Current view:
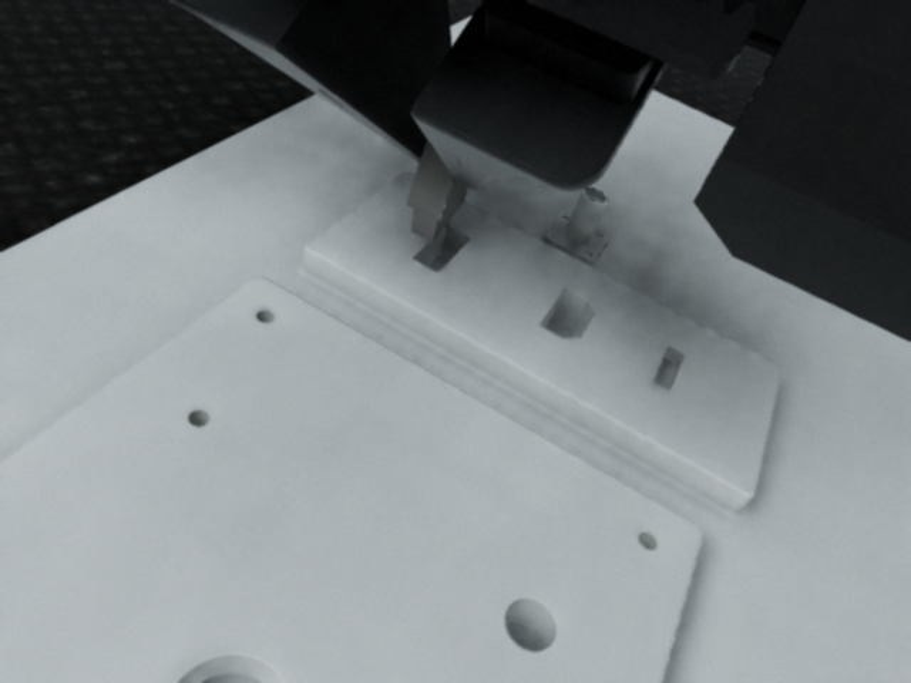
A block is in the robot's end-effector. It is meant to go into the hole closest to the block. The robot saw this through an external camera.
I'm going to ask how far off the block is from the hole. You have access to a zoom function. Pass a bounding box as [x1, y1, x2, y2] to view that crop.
[320, 120, 520, 320]
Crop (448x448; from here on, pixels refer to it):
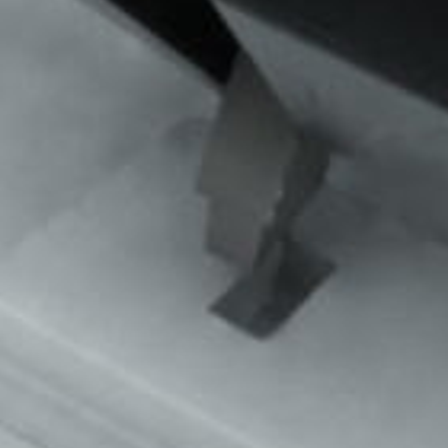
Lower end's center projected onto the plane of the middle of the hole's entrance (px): x=254, y=252
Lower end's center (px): x=265, y=214
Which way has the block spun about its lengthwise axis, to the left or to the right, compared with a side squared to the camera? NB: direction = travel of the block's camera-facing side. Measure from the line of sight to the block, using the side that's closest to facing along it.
Left
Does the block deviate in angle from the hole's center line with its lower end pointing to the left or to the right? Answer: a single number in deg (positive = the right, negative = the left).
4
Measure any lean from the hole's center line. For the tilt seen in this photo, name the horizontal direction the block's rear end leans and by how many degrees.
Left, 4°
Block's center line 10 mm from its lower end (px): x=278, y=150
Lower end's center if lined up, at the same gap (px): x=288, y=248
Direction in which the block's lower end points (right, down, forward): [-0.15, 0.57, 0.80]
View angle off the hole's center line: 54°
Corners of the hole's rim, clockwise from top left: x=206, y=309, x=286, y=236, x=340, y=265, x=264, y=341
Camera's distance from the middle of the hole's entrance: 19.2 cm
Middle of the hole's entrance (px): x=276, y=286
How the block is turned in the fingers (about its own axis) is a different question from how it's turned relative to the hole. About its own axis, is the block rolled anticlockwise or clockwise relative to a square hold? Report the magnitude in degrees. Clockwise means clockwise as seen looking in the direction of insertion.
2° anticlockwise
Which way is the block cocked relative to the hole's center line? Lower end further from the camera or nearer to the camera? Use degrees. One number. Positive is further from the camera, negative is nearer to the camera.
11
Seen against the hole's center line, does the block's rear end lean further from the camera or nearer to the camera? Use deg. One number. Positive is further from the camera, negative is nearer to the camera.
-11
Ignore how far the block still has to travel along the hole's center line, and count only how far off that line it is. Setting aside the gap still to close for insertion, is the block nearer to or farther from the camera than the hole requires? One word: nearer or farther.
farther
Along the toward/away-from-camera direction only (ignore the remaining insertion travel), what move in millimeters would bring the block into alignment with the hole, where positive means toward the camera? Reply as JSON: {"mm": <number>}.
{"mm": 5}
